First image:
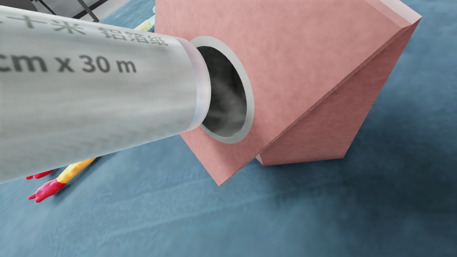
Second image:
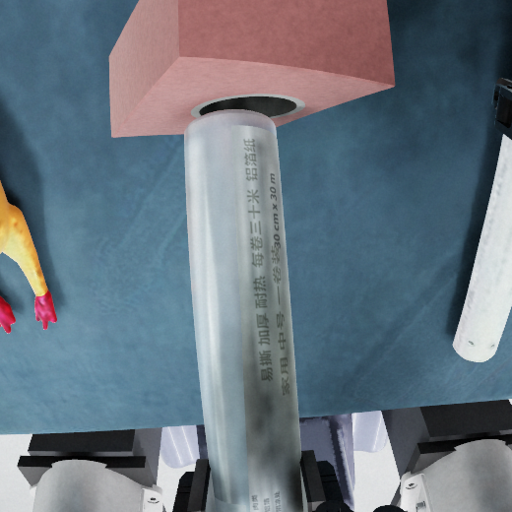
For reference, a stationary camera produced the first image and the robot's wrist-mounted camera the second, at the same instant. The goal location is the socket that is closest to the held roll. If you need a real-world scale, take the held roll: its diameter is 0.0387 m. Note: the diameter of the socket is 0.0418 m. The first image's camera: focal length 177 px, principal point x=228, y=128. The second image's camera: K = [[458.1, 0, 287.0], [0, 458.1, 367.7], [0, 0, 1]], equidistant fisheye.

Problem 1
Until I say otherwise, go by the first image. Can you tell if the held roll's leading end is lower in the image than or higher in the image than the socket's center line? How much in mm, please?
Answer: 8 mm higher
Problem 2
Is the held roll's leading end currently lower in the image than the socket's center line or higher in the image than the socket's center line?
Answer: higher
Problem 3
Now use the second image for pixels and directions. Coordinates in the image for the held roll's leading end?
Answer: x=229, y=127
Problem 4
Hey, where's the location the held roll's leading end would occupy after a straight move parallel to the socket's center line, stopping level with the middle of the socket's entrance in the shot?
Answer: x=228, y=108
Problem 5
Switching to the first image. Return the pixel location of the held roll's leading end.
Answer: x=183, y=87
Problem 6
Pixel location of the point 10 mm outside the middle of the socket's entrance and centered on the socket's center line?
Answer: x=193, y=102
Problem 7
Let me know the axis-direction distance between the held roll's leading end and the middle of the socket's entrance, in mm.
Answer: 9
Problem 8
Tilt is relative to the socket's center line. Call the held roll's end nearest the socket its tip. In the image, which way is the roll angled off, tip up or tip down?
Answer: Tip down
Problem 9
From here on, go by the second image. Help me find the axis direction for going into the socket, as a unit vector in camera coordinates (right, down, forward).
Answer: [-0.06, -0.95, -0.32]
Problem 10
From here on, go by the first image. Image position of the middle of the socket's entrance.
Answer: x=211, y=95
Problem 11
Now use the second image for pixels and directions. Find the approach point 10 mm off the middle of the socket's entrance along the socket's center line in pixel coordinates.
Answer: x=249, y=130
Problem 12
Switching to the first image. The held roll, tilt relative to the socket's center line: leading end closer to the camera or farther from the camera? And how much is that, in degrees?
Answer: 6.7 degrees farther
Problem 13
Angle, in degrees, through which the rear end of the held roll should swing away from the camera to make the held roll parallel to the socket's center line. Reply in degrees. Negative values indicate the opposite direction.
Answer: +6.7
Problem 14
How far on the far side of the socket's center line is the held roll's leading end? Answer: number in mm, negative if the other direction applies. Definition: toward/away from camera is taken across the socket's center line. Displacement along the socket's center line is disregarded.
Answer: +5
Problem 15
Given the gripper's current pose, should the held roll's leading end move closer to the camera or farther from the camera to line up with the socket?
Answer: closer
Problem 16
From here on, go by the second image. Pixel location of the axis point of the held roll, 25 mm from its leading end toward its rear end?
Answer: x=232, y=181
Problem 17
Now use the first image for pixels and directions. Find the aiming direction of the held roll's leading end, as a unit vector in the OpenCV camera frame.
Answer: [0.66, -0.22, 0.72]
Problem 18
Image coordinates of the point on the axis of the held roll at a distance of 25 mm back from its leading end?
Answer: x=121, y=90
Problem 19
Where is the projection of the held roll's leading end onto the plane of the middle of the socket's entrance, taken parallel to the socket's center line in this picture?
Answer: x=199, y=82
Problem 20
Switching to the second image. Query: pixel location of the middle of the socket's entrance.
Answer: x=248, y=109
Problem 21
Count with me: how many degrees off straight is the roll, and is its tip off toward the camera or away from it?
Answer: 13.1 degrees, away from the camera.
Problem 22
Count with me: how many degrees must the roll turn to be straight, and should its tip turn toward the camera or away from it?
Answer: 13.1 degrees, toward the camera.
